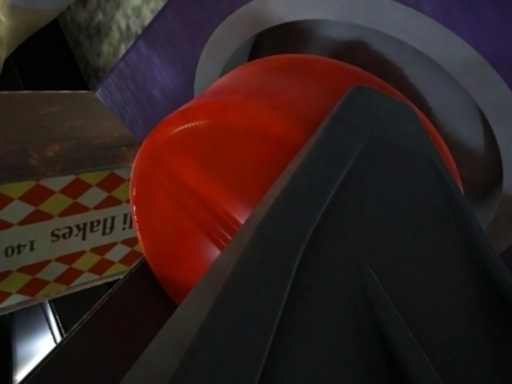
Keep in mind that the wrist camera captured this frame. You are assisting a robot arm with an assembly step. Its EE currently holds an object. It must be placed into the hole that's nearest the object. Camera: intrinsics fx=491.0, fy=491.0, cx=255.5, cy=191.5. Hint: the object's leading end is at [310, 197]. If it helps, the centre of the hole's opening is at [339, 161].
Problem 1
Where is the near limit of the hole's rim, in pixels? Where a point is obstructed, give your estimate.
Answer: [414, 46]

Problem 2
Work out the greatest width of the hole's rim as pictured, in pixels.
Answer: 309

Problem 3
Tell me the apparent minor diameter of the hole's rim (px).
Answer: 219

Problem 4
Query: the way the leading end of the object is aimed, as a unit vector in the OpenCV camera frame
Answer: [0.47, -0.50, 0.73]

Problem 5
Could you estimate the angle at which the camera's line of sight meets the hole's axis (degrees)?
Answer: 46.2

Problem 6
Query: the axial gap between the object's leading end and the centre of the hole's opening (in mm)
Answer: 6.6

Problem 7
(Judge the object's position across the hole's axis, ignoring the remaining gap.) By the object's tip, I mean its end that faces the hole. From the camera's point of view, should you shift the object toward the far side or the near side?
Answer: The near side

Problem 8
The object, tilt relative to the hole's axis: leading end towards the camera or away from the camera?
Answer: Away

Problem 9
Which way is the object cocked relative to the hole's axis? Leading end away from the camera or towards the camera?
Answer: Away
